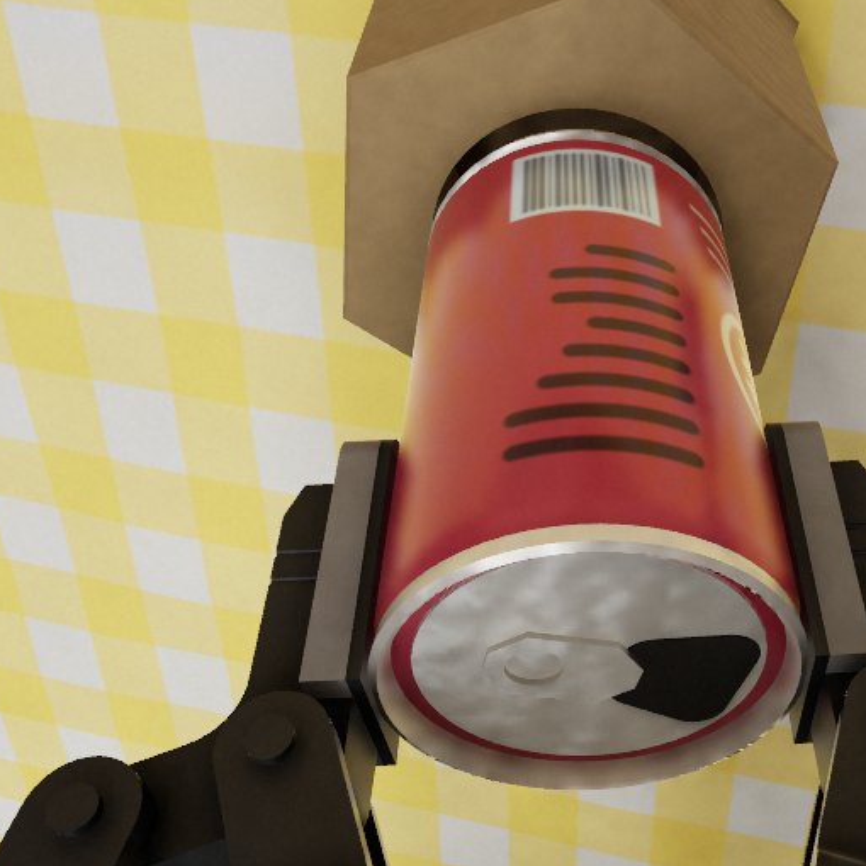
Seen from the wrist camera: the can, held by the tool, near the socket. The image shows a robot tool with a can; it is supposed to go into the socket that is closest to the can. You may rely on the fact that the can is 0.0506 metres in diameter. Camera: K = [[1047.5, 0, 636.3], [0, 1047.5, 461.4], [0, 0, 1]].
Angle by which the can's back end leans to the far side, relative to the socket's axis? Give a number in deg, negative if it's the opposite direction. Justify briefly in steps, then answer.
Leading end at [577, 261]
50 mm back along its center line: [584, 467]
If it were straight, that would be at [579, 464]
The difference has a component of 3.3 px to the far side
At about 5.14 px/mm, that's 3.3 / 5.14 = 0.6 mm
Its back end leans asin(0.6 / 50) = 1° that way, so its leading end points to the near side
Answer: 1
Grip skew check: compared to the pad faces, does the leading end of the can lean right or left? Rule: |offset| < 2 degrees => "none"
none
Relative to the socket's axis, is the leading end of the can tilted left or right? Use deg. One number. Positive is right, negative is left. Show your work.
Leading end at [577, 261]
50 mm back along its center line: [584, 467]
If it were straight, that would be at [579, 464]
The difference has a component of 5.6 px right
At about 7.22 px/mm, that's 5.6 / 7.22 = 0.8 mm
Its back end leans asin(0.8 / 50) = 1° that way, so its leading end points left
Answer: -1
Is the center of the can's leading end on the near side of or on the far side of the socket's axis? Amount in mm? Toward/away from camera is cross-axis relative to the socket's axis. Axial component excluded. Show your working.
Leading end at [577, 261], socket at [579, 245]
Gap along the axis ≈ 10.3 mm
Pushed straight in, it lands at [577, 229]
Its miss has a component of 16.6 px to the near side
Scale that way ≈ 4.79 px/mm
Offset = 16.6 / 4.79 = 3.5 mm
Answer: Near side, 3.5 mm
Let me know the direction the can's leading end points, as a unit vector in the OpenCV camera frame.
[-0.06, -0.71, 0.70]
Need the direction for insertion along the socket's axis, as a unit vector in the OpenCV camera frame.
[-0.04, -0.70, 0.71]
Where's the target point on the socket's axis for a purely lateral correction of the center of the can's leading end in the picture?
[579, 278]
